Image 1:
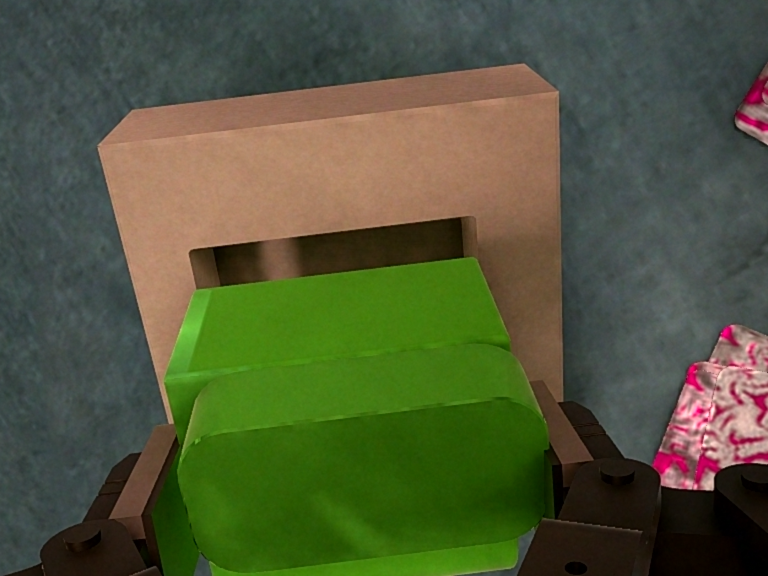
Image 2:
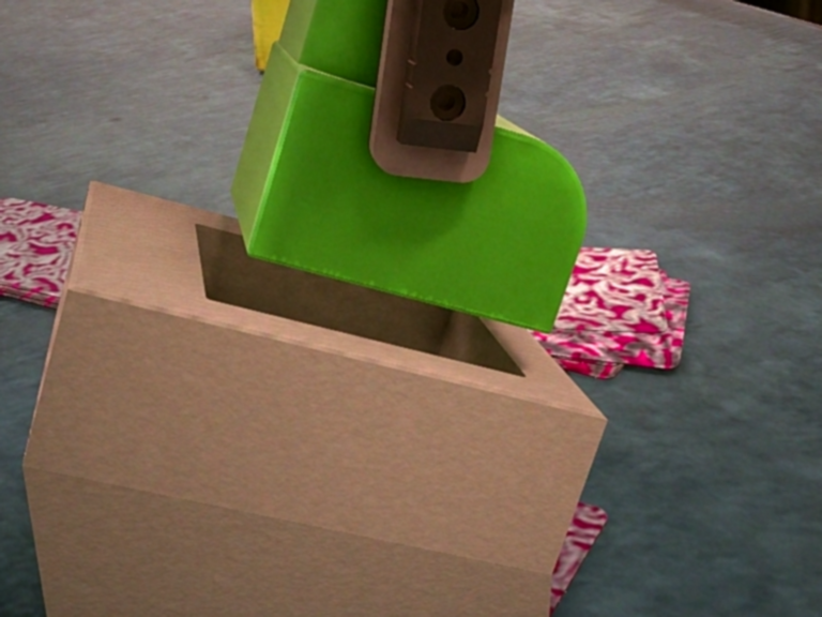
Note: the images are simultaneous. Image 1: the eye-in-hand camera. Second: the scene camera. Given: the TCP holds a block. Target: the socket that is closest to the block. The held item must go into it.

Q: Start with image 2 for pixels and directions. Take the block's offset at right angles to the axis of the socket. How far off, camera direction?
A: 0.6 mm too far from the camera.

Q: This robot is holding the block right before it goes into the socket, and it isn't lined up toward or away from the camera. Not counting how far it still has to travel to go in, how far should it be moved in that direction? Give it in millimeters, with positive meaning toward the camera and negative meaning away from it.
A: +0.6 mm

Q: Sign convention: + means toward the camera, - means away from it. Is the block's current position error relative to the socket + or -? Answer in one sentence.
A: The error is -.

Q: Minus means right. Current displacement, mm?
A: -3.9 mm

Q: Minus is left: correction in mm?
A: -3.9 mm
